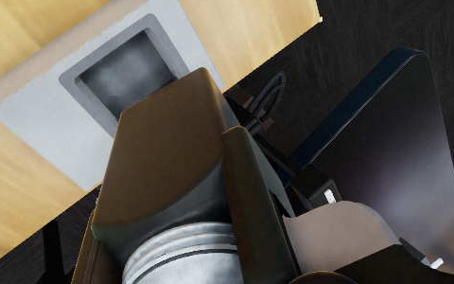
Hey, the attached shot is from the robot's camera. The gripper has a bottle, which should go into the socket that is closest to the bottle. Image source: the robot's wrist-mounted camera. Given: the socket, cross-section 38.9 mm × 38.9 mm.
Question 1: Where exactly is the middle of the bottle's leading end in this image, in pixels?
(186, 125)
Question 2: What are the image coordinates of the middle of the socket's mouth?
(138, 87)
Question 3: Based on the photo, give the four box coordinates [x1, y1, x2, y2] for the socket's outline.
[71, 24, 193, 142]
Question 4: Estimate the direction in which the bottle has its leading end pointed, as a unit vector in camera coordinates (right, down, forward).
[-0.14, -0.52, 0.84]
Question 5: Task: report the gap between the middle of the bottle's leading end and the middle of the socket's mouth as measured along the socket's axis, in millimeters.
42.8 mm
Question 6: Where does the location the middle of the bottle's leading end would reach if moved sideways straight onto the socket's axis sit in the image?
(171, 129)
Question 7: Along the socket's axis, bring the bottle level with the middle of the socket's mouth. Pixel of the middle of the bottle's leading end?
(150, 85)
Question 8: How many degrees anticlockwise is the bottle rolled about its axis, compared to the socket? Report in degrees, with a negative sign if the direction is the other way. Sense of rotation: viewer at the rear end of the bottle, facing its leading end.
1
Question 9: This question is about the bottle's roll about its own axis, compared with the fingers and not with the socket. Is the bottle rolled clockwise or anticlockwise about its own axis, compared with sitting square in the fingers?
Clockwise
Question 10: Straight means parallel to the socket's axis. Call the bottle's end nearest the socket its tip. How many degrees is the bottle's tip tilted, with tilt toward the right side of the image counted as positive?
19°
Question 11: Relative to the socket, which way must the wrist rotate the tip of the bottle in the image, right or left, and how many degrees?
Left, 19 degrees
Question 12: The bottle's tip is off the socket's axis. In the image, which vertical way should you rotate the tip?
Down
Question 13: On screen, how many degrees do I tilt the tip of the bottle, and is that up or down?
2°, down
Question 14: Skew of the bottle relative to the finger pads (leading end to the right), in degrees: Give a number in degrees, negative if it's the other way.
-2
